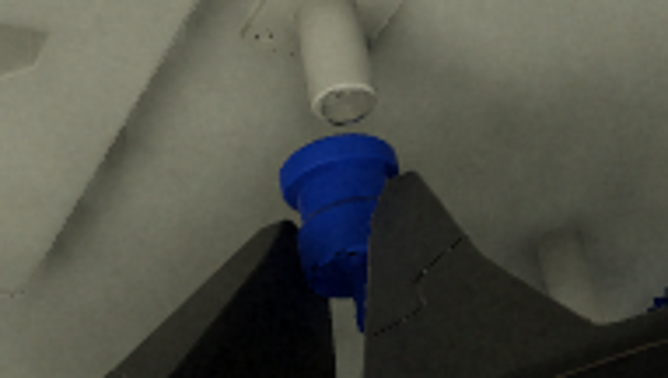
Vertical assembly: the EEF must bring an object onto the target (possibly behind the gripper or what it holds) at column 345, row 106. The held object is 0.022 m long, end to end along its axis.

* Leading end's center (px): (336, 163)
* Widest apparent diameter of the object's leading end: 119 px
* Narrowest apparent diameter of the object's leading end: 58 px
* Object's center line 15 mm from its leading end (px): (362, 274)
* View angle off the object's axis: 61 degrees
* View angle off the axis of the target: 53 degrees
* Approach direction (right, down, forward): [-0.13, -0.75, 0.65]
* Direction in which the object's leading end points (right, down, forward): [-0.18, -0.80, 0.57]
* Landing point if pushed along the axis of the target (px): (326, 111)

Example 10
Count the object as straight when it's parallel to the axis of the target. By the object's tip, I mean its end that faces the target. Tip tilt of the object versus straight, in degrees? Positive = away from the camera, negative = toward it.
-5°

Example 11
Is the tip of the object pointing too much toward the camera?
Yes
